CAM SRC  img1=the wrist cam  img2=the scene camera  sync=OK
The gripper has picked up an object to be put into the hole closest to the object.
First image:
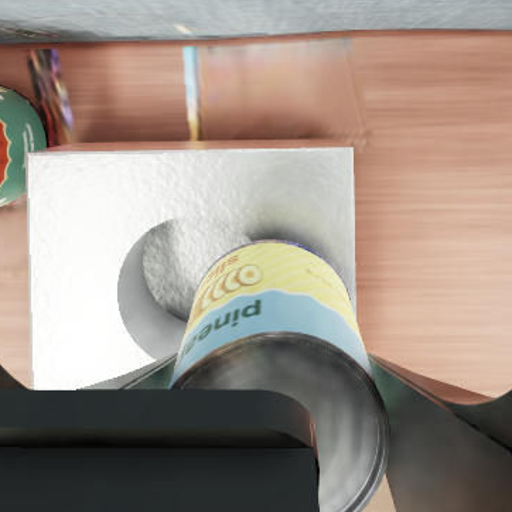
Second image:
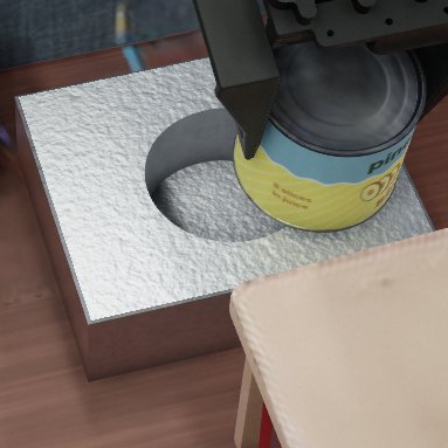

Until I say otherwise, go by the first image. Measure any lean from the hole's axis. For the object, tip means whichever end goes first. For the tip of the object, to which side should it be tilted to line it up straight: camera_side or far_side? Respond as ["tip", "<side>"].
["tip", "far_side"]
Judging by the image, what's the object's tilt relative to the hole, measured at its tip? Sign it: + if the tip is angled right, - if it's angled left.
-1.9°
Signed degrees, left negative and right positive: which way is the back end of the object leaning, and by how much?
+1.9°
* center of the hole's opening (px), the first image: [193, 293]
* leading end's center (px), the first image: [272, 314]
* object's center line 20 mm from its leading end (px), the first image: [271, 350]
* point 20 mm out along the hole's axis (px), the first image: [182, 318]
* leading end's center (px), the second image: [315, 160]
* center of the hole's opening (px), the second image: [228, 173]
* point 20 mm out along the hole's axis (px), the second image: [231, 140]
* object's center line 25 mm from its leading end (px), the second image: [325, 125]
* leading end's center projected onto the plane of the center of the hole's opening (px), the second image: [314, 168]
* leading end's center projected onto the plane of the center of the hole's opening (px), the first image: [272, 308]
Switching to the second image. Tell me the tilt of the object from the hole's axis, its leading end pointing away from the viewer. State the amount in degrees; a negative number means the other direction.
6.4
